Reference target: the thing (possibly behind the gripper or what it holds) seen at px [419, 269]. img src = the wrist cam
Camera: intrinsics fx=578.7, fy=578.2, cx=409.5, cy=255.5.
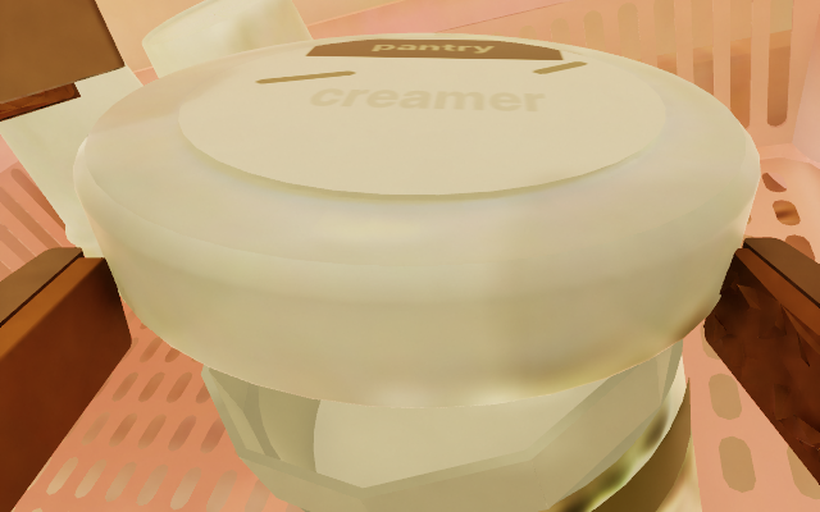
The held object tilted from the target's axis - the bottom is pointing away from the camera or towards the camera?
towards
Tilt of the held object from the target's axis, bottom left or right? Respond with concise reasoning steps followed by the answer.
Bottom at (418, 199)
10 mm back along its center line: (417, 139)
If it were straight, that would be at (397, 145)
The difference has a component of 21.0 px right
At about 6.77 px/mm, that's 21.0 / 6.77 = 3.1 mm
Its top leans asin(3.1 / 10) = 18° that way, so its bottom points left
Answer: left
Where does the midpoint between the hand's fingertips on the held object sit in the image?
(412, 296)
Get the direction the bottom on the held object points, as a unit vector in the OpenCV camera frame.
[0.01, 0.84, 0.55]
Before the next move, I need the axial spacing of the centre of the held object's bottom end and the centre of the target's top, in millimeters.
13.6 mm
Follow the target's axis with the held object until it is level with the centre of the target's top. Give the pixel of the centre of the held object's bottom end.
(442, 262)
